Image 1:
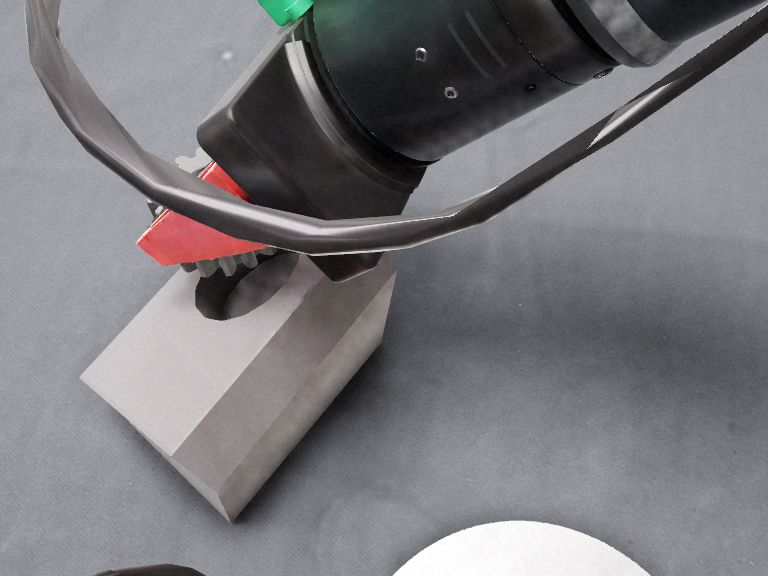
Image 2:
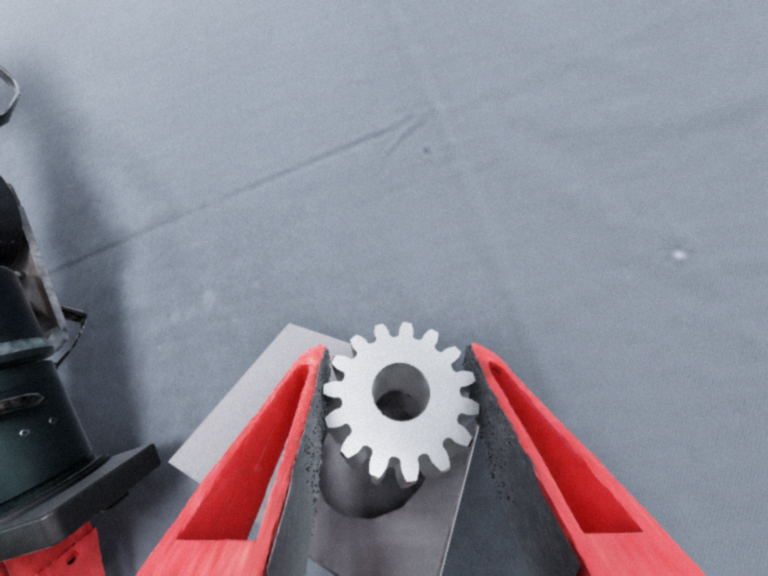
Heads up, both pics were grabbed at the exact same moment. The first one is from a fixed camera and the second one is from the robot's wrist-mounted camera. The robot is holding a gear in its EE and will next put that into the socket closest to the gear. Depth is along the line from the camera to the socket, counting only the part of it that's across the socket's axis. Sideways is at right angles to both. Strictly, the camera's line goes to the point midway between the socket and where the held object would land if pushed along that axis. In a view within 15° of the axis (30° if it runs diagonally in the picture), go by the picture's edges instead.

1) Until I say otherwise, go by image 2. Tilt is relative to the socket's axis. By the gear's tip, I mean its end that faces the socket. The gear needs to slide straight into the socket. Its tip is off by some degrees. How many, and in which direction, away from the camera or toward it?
15 degrees, away from the camera.

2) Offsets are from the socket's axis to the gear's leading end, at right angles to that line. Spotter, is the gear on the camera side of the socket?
No

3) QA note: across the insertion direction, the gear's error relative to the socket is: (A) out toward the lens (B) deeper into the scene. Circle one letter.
B

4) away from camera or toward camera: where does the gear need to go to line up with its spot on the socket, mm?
toward camera, 3.0 mm

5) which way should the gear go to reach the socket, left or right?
left

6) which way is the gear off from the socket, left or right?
right

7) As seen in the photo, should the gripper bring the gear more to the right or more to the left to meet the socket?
It should bring it more to the left.

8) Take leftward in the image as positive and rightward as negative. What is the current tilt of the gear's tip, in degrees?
4°

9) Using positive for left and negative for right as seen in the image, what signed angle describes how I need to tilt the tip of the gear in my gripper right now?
-4°
